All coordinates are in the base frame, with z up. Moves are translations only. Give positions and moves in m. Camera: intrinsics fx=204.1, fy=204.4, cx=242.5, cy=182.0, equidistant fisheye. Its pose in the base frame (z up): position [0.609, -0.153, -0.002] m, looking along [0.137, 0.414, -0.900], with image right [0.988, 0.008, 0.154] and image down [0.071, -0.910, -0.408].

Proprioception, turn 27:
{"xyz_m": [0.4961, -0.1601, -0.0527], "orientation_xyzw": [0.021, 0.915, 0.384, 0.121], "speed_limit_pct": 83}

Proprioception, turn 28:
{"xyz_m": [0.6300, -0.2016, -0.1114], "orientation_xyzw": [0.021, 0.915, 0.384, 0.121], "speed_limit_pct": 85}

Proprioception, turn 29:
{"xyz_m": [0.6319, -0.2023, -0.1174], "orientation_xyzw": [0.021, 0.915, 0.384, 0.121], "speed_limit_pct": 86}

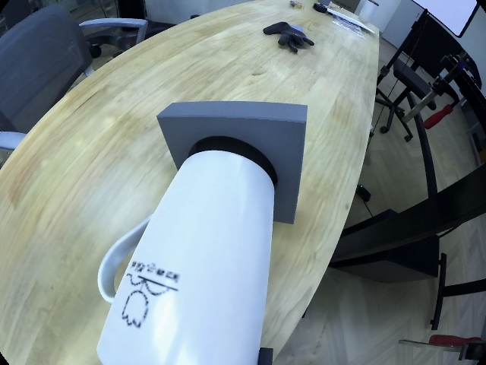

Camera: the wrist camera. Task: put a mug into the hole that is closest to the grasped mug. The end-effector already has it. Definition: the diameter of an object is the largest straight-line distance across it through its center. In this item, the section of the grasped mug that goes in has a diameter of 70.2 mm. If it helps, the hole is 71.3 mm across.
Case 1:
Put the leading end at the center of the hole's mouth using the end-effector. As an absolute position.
[0.6342, -0.1960, -0.1195]
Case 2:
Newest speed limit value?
86%
